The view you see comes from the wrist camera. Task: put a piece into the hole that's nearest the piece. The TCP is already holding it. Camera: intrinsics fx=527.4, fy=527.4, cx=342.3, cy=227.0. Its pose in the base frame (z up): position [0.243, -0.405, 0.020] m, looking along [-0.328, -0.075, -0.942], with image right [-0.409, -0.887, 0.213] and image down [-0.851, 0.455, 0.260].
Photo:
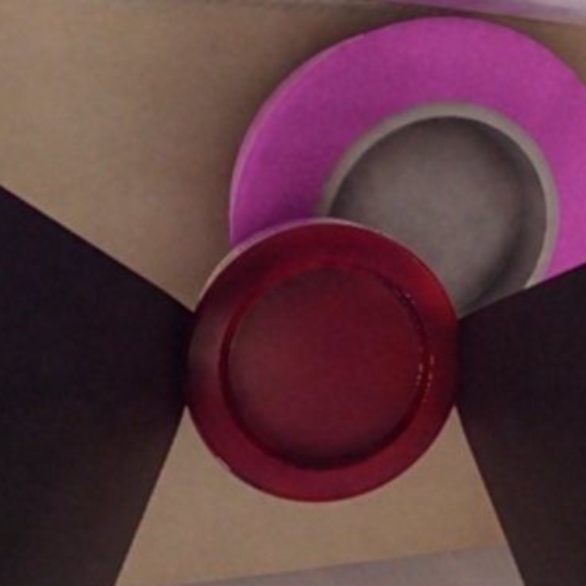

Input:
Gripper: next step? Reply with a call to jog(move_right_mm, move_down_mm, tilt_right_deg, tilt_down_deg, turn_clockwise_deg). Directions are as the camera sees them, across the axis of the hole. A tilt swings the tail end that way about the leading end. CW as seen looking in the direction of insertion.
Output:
jog(25.7, -16.5, 3, 13, 0)

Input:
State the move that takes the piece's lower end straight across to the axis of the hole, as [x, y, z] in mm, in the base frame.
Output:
[4.2, -30.3, 0.0]

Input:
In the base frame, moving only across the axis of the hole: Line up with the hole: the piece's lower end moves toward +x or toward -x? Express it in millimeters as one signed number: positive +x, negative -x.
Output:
4.2

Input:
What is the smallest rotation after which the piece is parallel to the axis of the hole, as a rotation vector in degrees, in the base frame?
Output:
[-3, -13, 0]

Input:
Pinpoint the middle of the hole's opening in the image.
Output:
(440, 236)

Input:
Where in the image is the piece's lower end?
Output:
(316, 338)

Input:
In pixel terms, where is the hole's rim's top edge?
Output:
(446, 115)

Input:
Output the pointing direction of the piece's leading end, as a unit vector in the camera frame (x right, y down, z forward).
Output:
[-0.16, -0.04, 0.99]

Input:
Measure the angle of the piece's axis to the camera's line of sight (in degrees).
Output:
15.6 deg

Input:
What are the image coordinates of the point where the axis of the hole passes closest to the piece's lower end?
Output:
(451, 243)

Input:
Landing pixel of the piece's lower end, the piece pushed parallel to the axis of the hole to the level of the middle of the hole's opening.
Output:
(311, 325)

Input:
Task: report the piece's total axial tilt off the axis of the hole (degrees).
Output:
13.2 deg
